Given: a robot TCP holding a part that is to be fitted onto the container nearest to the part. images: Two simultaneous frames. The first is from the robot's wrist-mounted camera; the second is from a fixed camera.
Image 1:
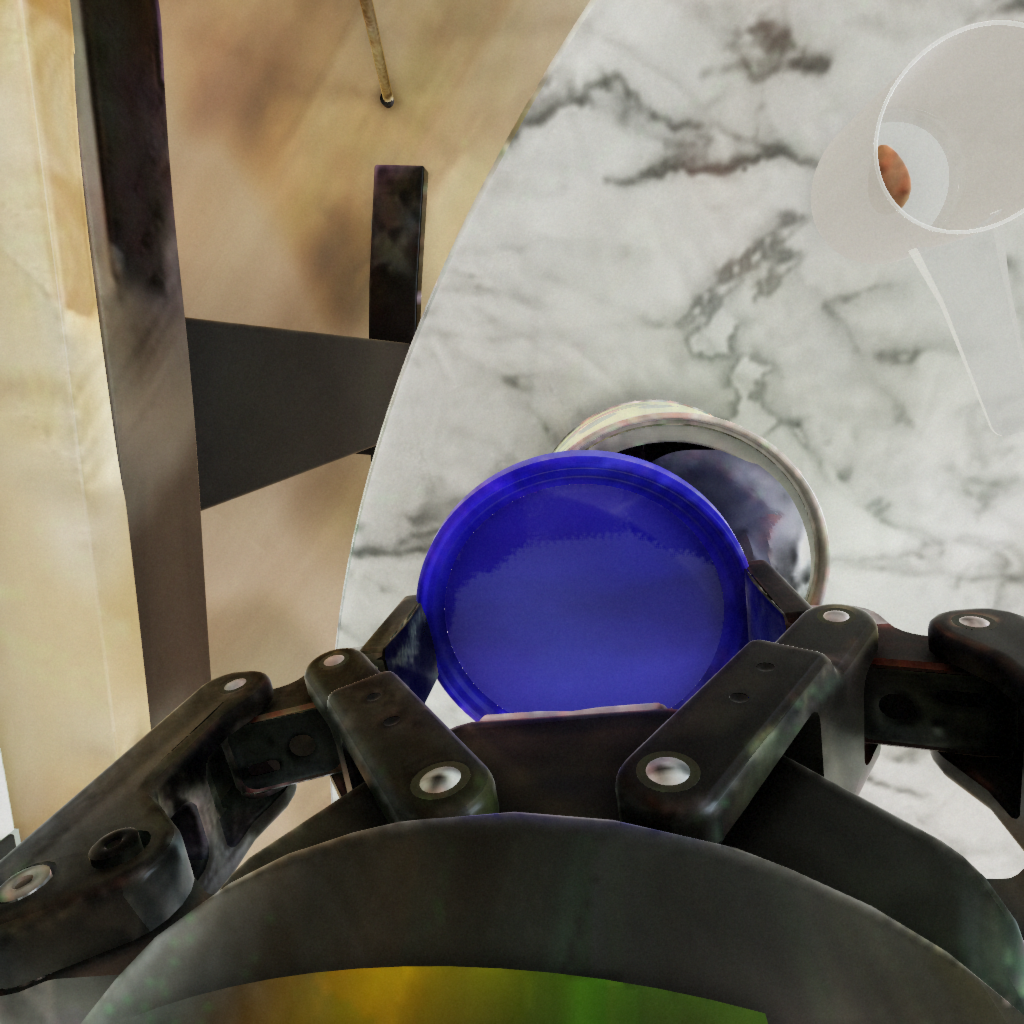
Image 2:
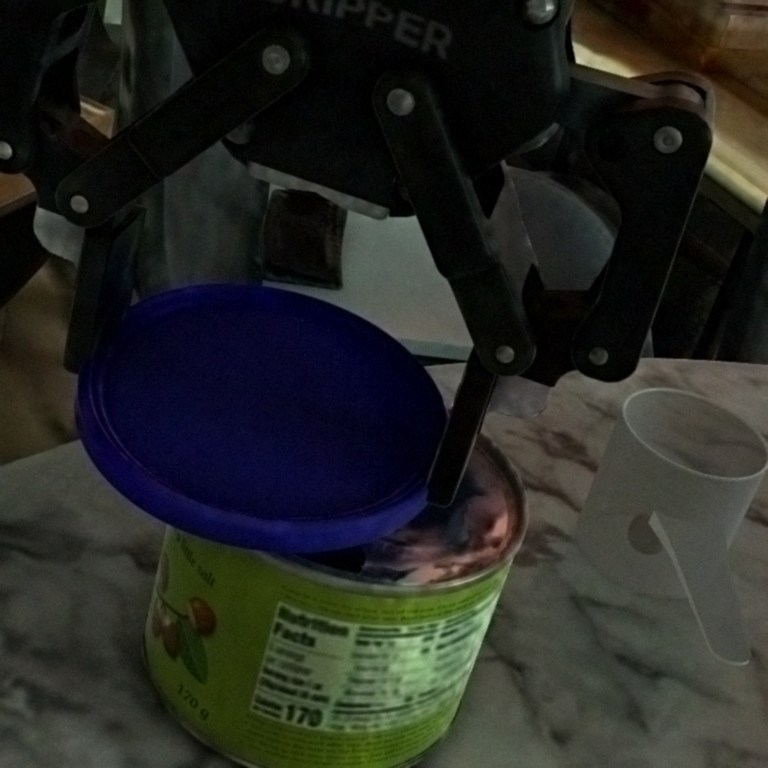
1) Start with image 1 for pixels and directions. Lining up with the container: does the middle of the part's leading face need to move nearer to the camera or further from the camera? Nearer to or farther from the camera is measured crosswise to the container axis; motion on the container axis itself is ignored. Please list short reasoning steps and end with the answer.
Image 1: leading end at (580, 610), container at (665, 569)
Image 2: leading end at (264, 419), container at (358, 468)
Let g be the gap along the axis, d the offset away from image 1's camera, and s the offset to the right in image 1
s ≈ -23.7 mm
In image 1 it looks 3.7 mm out along the axis: 0.34 g + 0.92 d + 0.19 s = 3.7
In image 2 it looks 4.9 mm out along the axis: 0.82 g - 0.57 d - 0.05 s = 4.9
Solving: g = 8.5 mm, d = 5.8 mm
=> nearer

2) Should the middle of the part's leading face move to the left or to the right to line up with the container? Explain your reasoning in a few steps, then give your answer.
Leading end at (580, 610), container at (665, 569)
Gap along the axis ≈ 8.5 mm
Pushed straight on, it lands at (581, 598)
Its miss has a component of 87.6 px to the left
Scale that way ≈ 3.7 px/mm
Offset = 87.6 / 3.7 = 23.7 mm
=> right

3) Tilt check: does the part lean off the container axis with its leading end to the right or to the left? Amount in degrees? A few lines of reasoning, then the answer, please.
Leading end at (580, 610)
10 mm back along its center line: (580, 630)
If it were straight, that would be at (579, 626)
The difference has a component of 0.8 px to the right
At about 4.03 px/mm, that's 0.8 / 4.03 = 0.2 mm
Its tail end leans asin(0.2 / 10) = 1° that way, so its leading end points to the left
=> 1 degree left

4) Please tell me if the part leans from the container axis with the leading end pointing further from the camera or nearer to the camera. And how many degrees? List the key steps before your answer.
If it were straight, the part would be seen about 23° from end-on
It's seen about 28° from end-on
Its tail end leans 28 - 23 = 5° further from the camera, so its leading end points nearer to the camera
=> 5 degrees nearer
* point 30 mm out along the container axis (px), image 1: (681, 614)
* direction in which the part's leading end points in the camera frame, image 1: [0.10, -0.33, 0.94]
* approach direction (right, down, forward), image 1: [0.13, -0.24, 0.96]
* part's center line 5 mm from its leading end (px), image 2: (268, 402)
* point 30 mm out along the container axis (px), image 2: (389, 363)
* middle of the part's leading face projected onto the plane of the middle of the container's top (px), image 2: (257, 448)
